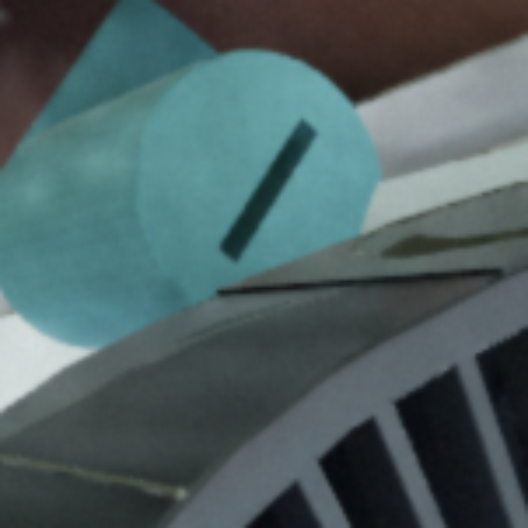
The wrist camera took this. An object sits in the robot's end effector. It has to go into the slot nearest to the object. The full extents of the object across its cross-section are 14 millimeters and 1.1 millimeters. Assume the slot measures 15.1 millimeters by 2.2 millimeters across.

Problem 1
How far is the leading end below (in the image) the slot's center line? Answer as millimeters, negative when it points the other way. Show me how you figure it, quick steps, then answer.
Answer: Leading end at (353, 260), slot at (269, 188)
Gap along the axis ≈ 13.7 mm
Pushed straight in, it lands at (265, 274)
Its miss has a component of 83.3 px toward the bottom of the picture
Scale that way ≈ 11.33 px/mm
Offset = 83.3 / 11.33 = 7.4 mm
So: 7.4
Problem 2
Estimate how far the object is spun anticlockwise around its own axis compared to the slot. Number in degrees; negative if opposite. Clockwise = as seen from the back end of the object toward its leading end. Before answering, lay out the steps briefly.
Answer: Across its leading end, its midline runs from (322, 339) to (382, 186)
Matched to the slot, that would run from (313, 332) to (390, 192)
So it's rolled about 8° anticlockwise
So: 8
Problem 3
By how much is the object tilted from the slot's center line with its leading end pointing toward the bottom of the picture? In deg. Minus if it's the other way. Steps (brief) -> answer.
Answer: Leading end at (353, 260)
10 mm back along its center line: (432, 245)
If it were straight, that would be at (430, 247)
The difference has a component of 2.3 px toward the top of the picture
At about 13.6 px/mm, that's 2.3 / 13.6 = 0.2 mm
Its back end leans asin(0.2 / 10) = 1° that way, so its leading end points toward the bottom of the picture
So: 1
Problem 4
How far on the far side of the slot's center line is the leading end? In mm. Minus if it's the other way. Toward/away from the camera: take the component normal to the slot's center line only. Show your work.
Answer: Leading end at (353, 260), slot at (269, 188)
Gap along the axis ≈ 13.7 mm
Pushed straight in, it lands at (265, 274)
Its miss has a component of 22.0 px nearer to the camera
Scale that way ≈ 9.7 px/mm
Offset = 22.0 / 9.7 = 2.3 mm
So: -2.3
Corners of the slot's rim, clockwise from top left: (301, 117), (318, 132), (236, 263), (217, 248)
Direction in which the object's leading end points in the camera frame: [-0.61, 0.17, 0.78]
